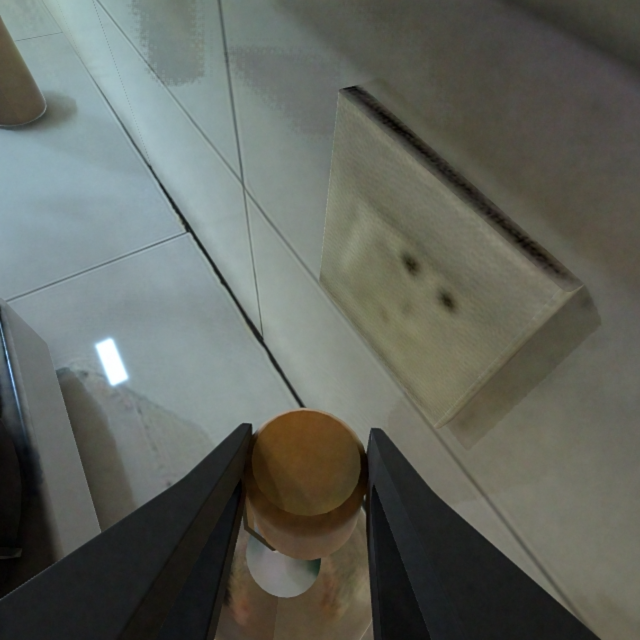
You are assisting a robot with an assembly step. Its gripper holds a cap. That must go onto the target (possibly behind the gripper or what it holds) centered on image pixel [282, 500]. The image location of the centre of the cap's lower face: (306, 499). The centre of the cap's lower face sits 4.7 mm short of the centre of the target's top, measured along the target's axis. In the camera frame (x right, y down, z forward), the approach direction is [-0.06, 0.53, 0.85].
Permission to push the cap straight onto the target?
Not yet. Tilt the cap's upper end 12.7 degrees toward the bottom of the picture, pivoting on its lower end. Shift the cap 7 mm to the left. Then push it straight on.
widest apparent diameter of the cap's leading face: 112 px
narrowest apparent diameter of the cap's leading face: 107 px
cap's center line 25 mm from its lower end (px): (311, 464)
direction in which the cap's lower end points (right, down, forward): [-0.09, 0.70, 0.71]
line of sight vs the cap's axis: 20.0 degrees
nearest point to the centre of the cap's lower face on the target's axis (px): (282, 498)
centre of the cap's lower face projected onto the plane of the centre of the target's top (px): (305, 501)
